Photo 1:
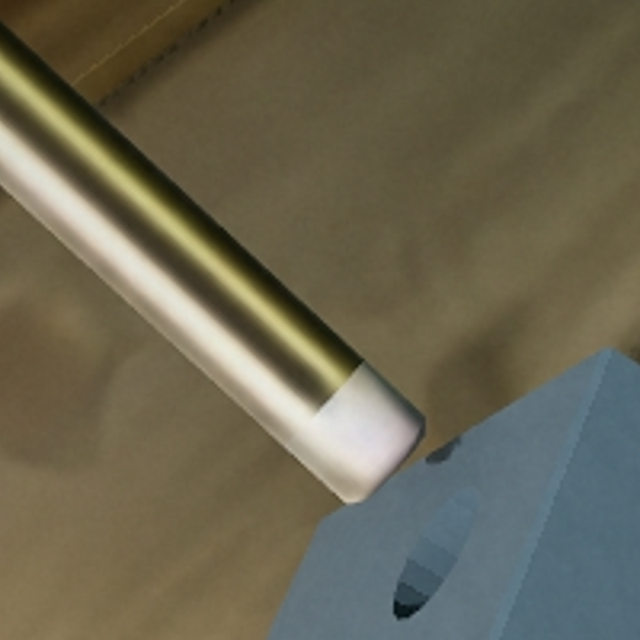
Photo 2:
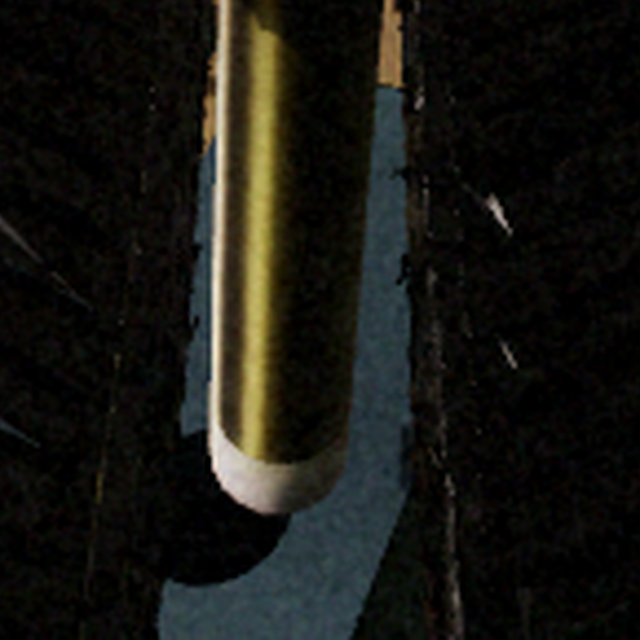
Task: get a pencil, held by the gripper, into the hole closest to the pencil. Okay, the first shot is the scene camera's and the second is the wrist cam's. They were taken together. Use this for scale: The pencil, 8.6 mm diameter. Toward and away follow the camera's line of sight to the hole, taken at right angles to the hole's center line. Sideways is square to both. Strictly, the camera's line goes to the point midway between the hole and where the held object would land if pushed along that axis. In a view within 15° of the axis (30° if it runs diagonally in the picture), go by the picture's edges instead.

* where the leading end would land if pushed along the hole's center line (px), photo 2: (295, 496)
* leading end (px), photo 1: (393, 466)

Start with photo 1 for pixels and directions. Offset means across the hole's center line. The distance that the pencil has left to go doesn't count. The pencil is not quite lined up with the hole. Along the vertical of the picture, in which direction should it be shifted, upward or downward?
Downward

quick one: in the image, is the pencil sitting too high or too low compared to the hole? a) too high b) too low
a
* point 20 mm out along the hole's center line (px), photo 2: (134, 327)
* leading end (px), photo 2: (278, 455)
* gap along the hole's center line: 4.9 mm
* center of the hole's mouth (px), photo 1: (435, 552)
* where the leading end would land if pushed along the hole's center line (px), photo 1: (448, 499)
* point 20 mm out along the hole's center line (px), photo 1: (196, 411)
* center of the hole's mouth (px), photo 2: (211, 504)

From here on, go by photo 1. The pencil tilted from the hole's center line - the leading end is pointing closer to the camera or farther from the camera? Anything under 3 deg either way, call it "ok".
closer

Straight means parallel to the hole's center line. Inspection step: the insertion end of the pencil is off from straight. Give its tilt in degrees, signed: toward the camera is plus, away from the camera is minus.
8°

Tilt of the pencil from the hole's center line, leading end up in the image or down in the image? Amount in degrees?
down, 12 deg

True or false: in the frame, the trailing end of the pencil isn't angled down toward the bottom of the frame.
True
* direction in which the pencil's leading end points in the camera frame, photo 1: [0.72, 0.69, 0.10]

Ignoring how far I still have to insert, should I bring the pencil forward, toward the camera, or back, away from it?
I should bring it forward.

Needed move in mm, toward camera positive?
4.0 mm
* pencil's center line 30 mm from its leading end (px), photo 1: (88, 184)
